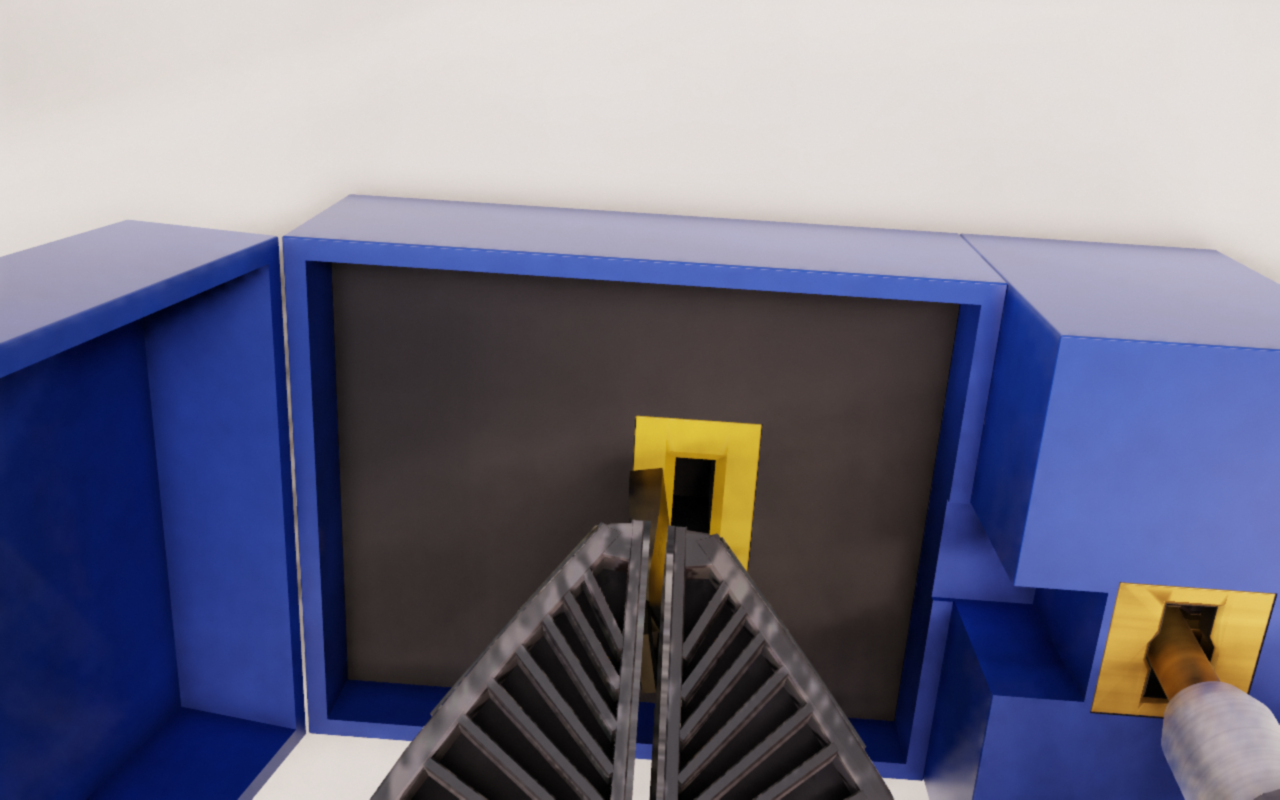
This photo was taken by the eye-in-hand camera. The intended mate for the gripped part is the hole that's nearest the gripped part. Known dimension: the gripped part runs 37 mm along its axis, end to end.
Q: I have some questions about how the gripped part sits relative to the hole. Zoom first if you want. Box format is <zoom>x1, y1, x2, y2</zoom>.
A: <zoom>490, 360, 870, 740</zoom>
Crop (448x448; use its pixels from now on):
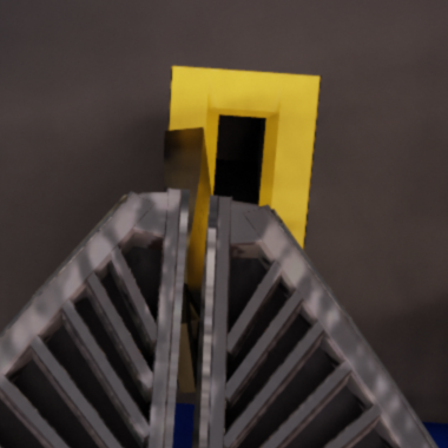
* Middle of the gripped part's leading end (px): (189, 174)
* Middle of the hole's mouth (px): (238, 168)
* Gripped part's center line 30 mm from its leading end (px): (184, 314)
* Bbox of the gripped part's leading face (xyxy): [164, 126, 214, 221]
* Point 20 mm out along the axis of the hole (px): (237, 247)
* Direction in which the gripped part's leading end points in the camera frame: [0.02, -0.34, 0.94]
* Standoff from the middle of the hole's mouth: 12.7 mm
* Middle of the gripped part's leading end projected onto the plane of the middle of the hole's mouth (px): (194, 129)

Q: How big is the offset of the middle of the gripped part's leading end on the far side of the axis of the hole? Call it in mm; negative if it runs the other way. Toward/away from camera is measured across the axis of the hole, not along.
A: -4.9

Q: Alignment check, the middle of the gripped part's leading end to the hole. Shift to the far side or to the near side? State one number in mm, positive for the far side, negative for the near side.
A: +4.9

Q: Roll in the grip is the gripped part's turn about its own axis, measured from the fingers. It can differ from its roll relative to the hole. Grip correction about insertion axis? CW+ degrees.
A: +10.2°

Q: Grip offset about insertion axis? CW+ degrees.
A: -10.2°

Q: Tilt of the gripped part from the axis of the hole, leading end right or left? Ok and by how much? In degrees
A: Left, 1.5 degrees

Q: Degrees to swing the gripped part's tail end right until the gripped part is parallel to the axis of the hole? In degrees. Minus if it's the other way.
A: -1.5

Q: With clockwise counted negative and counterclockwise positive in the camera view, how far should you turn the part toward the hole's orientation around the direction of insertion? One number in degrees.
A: -10.1°
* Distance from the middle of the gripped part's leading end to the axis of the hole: 7.5 mm
